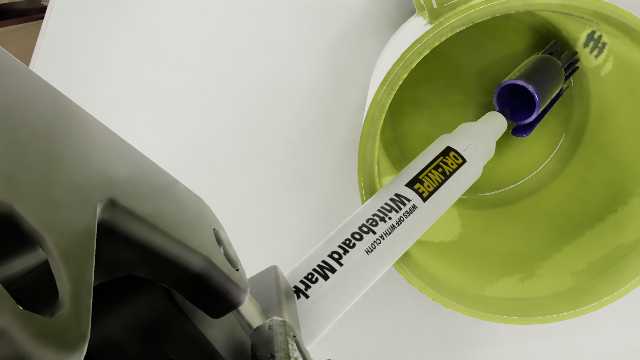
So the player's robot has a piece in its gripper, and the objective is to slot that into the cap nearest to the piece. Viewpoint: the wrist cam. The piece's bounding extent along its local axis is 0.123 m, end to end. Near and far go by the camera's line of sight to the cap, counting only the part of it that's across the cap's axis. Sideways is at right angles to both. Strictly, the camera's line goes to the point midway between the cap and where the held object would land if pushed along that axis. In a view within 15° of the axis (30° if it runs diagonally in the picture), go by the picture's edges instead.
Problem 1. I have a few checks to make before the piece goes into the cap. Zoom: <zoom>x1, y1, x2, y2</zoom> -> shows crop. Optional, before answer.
<zoom>450, 10, 600, 160</zoom>
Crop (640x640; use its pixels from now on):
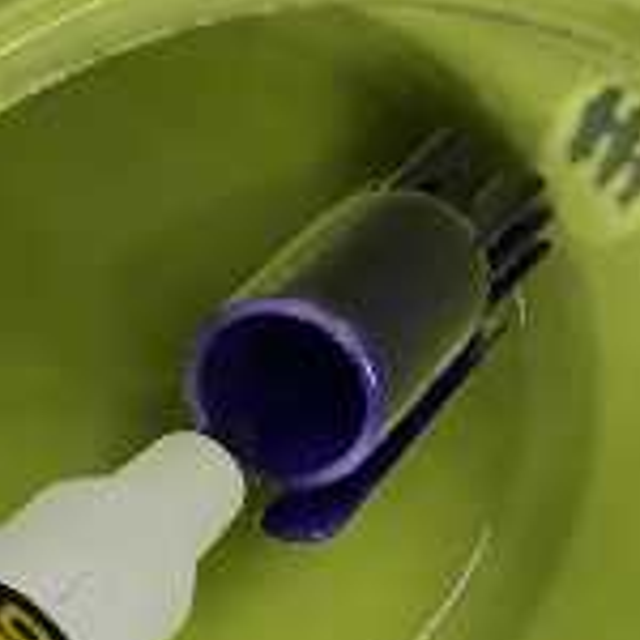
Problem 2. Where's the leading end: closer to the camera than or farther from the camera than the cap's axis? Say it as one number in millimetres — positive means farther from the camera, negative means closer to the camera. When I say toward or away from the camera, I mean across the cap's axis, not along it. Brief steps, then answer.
Leading end at (248, 429), cap at (280, 394)
Gap along the axis ≈ 18.0 mm
Pushed straight in, it lands at (348, 327)
Its miss has a component of 95.9 px closer to the camera
Scale that way ≈ 12.0 px/mm
Offset = 95.9 / 12.0 = 8.0 mm
So: -8.0
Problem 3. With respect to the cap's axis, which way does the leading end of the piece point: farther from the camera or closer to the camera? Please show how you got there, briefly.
If it were straight, the piece would be seen about 34° from end-on
It's seen about 39° from end-on
Its tail end leans 39 - 34 = 5° farther from the camera, so its leading end points closer to the camera
So: closer
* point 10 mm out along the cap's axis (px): (225, 450)
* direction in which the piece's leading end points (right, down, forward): [0.64, -0.51, 0.58]
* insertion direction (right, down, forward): [0.59, -0.48, 0.65]
